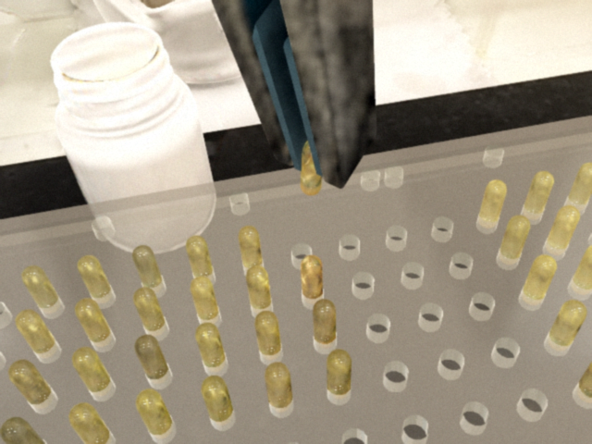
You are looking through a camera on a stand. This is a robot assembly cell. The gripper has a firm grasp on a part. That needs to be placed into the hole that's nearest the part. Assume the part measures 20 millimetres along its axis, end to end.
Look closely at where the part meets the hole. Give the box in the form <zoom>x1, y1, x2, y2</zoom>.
<zoom>250, 120, 390, 260</zoom>
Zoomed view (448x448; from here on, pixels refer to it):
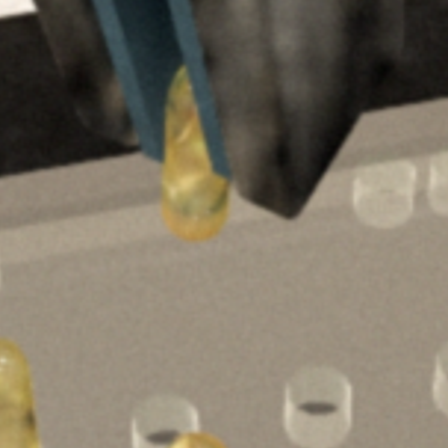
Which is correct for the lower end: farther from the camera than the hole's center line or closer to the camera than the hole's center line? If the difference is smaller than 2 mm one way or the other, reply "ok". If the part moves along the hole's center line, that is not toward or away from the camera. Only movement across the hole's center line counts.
farther
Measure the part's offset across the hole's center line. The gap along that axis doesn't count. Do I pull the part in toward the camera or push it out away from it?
Pull it in toward the camera, 2.7 mm.
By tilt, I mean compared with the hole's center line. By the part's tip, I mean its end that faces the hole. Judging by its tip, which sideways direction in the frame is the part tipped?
Left
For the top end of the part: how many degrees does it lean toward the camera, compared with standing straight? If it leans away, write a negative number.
+3°
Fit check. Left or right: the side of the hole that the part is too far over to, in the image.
Right
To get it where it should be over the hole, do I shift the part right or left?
left
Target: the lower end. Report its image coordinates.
(194, 231)
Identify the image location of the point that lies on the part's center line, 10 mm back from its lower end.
(198, 151)
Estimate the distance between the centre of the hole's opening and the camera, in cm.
18.5 cm
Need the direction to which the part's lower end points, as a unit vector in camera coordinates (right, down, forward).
[-0.01, 0.64, 0.77]
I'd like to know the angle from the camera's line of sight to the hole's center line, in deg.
40
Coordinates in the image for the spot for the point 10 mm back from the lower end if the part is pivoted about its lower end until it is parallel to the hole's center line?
(190, 147)
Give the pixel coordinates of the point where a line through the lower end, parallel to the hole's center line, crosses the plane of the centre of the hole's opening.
(200, 396)
